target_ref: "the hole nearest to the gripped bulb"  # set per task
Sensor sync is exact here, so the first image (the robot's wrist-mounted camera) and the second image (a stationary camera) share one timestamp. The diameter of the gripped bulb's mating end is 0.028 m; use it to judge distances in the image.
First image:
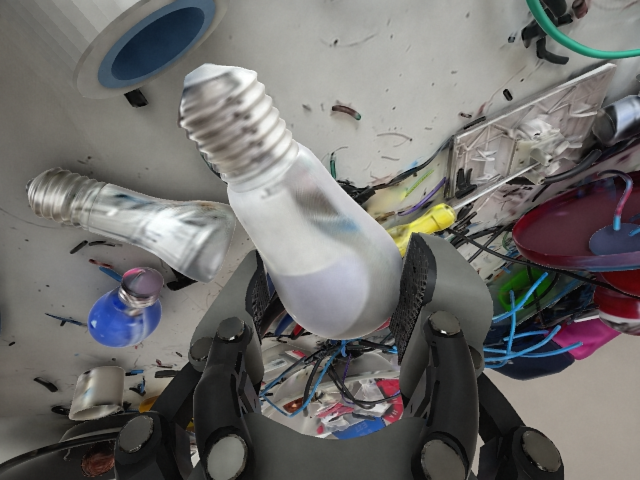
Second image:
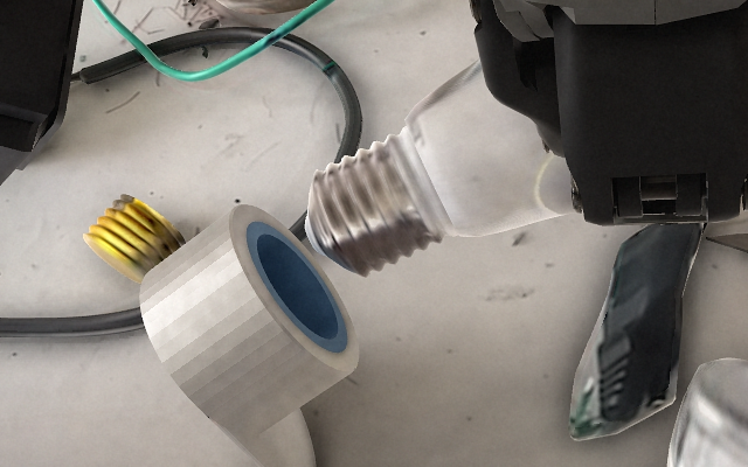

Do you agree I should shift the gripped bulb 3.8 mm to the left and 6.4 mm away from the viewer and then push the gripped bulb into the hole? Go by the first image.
Not yet. Tilt the gripped bulb's tail end 11.8 degrees toward the viewer, pivoting on its leading end. Then make that move, and guide it straight in.
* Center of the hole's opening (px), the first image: [160, 46]
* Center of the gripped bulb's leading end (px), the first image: [195, 69]
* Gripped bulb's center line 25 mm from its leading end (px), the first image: [251, 149]
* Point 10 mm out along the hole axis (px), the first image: [188, 82]
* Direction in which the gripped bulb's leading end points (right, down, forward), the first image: [-0.44, -0.64, -0.63]
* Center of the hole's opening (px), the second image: [298, 285]
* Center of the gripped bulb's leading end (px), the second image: [311, 238]
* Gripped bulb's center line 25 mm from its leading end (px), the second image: [407, 192]
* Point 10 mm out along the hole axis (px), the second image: [331, 262]
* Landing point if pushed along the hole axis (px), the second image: [279, 261]
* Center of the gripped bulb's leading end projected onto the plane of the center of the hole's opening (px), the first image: [166, 30]
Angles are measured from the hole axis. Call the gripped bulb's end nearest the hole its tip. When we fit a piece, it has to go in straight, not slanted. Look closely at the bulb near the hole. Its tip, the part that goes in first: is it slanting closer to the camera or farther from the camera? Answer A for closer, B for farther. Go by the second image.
A
